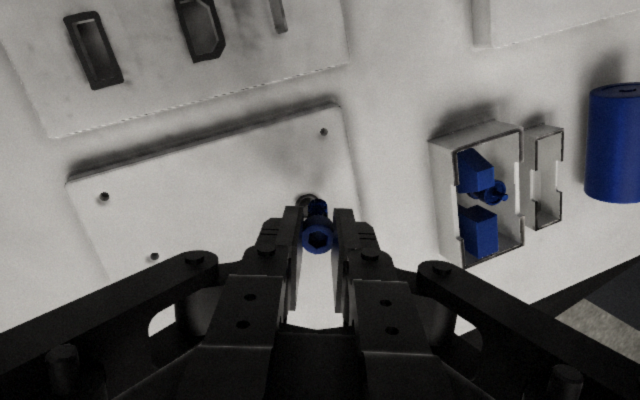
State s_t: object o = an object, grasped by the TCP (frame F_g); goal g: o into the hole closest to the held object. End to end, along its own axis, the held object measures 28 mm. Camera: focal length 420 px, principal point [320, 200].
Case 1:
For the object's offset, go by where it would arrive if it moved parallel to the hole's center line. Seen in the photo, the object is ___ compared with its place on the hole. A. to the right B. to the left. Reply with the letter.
A
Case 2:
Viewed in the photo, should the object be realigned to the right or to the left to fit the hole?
Left
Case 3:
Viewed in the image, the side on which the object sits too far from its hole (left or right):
Right
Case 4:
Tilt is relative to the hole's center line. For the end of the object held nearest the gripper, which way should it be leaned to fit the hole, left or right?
right
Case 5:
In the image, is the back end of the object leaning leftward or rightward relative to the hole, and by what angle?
Leftward, 18.3°
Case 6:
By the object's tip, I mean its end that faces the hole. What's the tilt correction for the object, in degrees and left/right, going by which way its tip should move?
18.3° left
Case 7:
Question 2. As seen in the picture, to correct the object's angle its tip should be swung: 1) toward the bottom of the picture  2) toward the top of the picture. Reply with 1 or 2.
1
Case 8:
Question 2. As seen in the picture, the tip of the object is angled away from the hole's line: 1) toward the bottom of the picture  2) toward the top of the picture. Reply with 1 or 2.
2
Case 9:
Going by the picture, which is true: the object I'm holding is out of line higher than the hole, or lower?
higher
